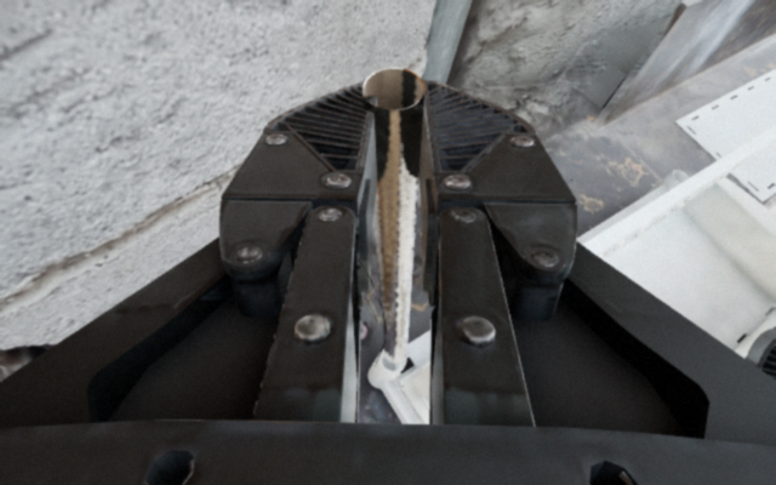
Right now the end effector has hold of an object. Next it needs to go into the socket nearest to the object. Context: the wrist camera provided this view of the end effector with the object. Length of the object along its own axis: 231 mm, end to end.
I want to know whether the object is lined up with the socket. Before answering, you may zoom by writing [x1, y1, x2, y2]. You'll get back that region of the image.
[350, 290, 480, 420]
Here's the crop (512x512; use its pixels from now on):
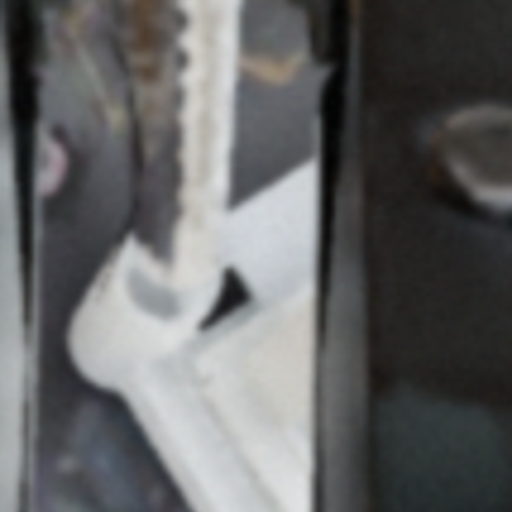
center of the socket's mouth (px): (167, 273)
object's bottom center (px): (179, 246)
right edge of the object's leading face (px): (223, 246)
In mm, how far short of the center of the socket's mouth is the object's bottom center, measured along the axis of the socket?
Can't tell exactly at this size: roughly 0 to 33 mm. A closer look would help.
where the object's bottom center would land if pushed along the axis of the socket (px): (169, 260)
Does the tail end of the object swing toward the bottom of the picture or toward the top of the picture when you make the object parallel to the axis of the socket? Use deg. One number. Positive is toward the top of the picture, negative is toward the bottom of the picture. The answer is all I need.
0
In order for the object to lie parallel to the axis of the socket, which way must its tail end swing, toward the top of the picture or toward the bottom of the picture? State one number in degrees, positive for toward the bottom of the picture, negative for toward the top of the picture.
0
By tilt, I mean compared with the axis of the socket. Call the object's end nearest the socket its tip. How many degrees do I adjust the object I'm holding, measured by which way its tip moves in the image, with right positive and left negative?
-12°
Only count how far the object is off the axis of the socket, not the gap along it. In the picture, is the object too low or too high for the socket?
It's too high in the picture.
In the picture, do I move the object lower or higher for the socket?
Move it lower in the picture.
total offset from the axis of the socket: 2 mm
